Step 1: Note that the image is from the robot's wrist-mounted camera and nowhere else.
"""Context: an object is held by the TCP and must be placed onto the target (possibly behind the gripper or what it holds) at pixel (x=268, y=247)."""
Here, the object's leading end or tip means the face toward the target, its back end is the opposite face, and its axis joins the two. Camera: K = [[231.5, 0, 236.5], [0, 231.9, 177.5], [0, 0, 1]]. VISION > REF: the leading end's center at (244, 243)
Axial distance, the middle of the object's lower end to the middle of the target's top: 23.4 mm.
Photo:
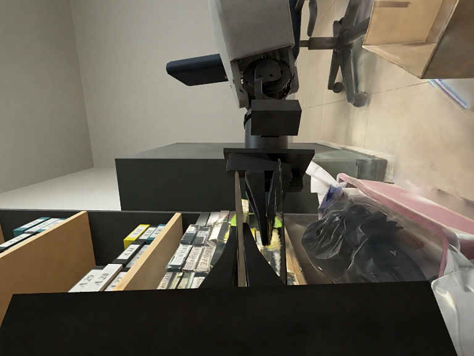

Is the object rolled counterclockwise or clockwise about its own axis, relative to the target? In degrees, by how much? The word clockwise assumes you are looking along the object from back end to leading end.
13° clockwise
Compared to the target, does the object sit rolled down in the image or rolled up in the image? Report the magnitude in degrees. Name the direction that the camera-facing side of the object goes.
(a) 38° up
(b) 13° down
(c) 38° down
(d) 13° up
b
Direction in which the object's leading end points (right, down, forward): [1.00, -0.05, -0.03]
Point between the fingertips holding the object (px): (240, 229)
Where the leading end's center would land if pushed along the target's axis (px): (267, 243)
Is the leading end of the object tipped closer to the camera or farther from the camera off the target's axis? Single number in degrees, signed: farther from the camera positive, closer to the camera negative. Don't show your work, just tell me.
0
